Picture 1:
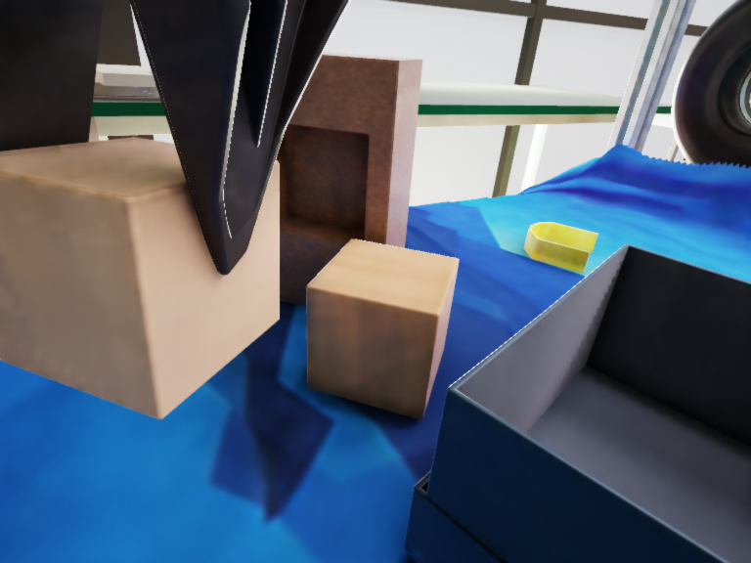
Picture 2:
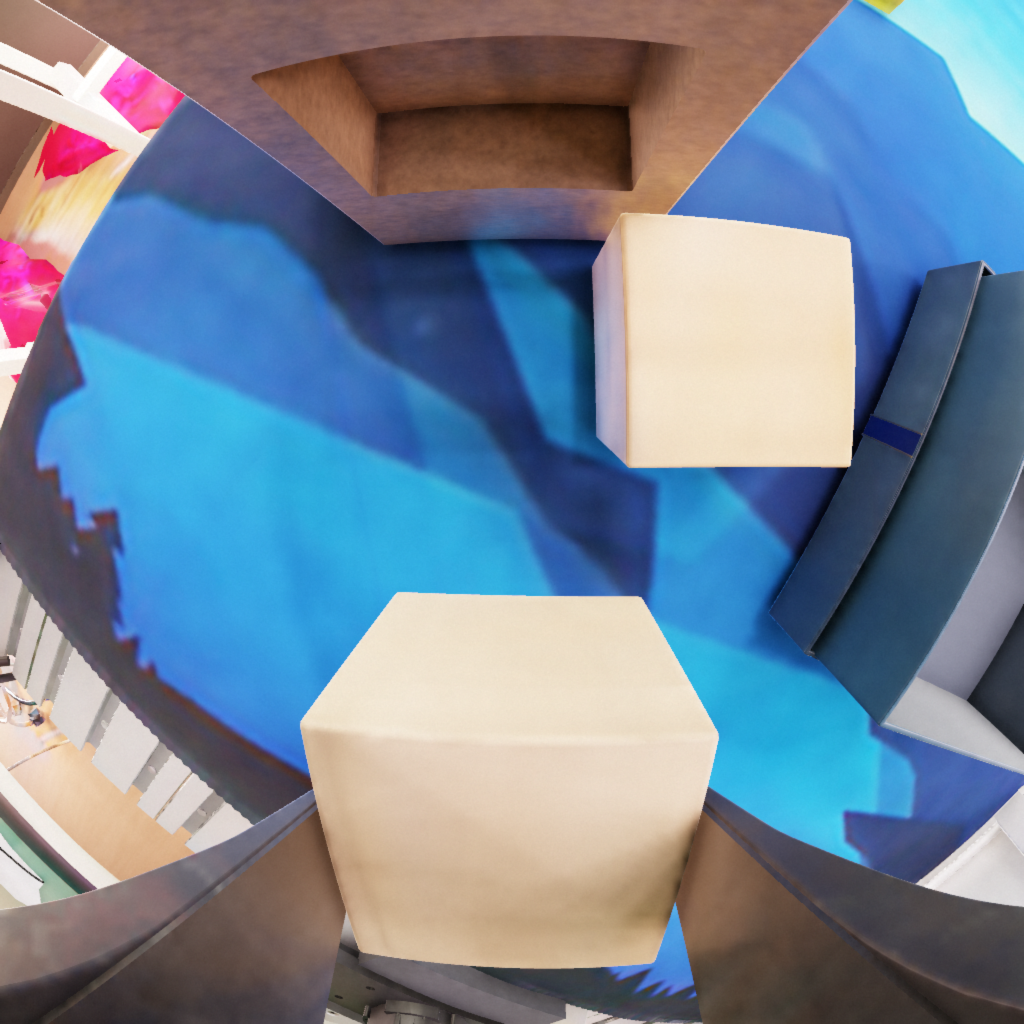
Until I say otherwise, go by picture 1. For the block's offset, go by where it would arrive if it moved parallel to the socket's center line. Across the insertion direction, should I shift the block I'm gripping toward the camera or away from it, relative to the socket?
I should shift it away from the camera.
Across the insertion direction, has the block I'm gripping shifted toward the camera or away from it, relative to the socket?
It has shifted toward the camera.
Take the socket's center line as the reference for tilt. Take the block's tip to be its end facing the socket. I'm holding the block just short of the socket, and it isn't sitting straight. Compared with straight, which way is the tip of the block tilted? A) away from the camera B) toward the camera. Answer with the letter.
A
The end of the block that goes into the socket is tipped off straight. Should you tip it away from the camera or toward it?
toward
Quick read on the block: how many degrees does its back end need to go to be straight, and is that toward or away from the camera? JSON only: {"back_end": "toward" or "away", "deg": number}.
{"back_end": "away", "deg": 2}
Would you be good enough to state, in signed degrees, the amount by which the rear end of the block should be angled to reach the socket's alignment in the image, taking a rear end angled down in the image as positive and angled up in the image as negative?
+4°
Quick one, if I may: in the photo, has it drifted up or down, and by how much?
Up, 4 mm
